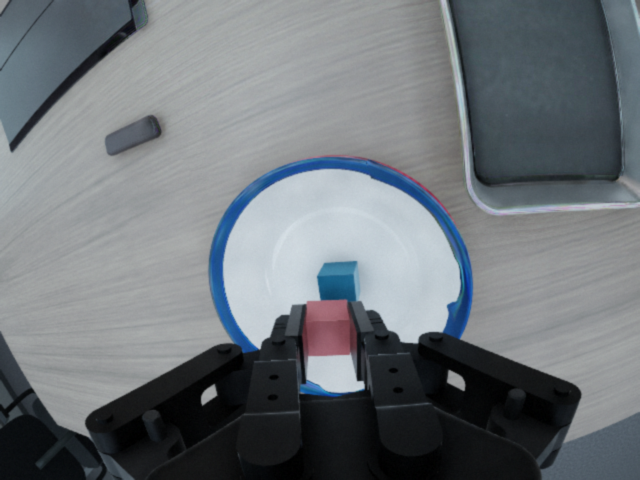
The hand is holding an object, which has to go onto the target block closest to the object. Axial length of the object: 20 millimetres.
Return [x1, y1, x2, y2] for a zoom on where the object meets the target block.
[300, 250, 400, 350]
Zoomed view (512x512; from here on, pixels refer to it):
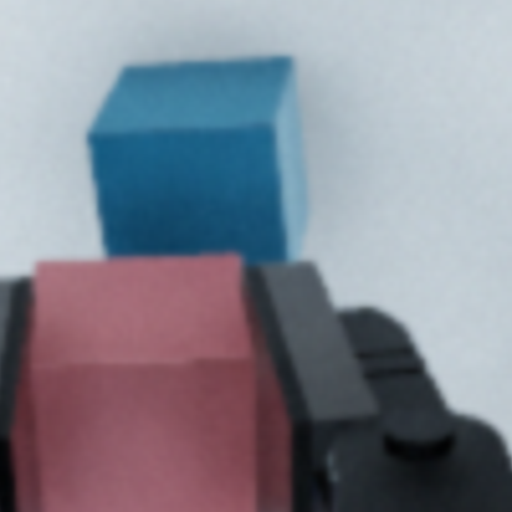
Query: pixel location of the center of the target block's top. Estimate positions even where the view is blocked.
(189, 215)
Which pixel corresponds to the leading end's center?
(139, 343)
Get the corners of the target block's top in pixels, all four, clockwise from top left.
(83, 132), (275, 122), (293, 296), (109, 301)
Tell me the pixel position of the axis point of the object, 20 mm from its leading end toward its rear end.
(145, 454)
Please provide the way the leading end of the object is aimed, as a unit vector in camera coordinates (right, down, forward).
[-0.01, -0.29, 0.96]
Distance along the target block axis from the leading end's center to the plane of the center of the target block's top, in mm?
15 mm
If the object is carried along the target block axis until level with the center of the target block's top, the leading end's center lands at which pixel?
(166, 272)
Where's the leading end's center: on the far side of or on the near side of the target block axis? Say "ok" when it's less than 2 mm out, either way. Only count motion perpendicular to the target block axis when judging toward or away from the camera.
Far side
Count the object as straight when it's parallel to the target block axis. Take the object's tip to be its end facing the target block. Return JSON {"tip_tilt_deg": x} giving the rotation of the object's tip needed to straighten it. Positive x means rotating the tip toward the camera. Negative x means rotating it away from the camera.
{"tip_tilt_deg": 4}
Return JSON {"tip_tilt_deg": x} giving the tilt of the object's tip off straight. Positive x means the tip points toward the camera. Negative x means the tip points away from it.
{"tip_tilt_deg": -4}
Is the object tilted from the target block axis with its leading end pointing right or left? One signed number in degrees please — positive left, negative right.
11
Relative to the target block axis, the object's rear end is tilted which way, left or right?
Right
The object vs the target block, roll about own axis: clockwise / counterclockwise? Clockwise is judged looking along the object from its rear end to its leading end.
Clockwise
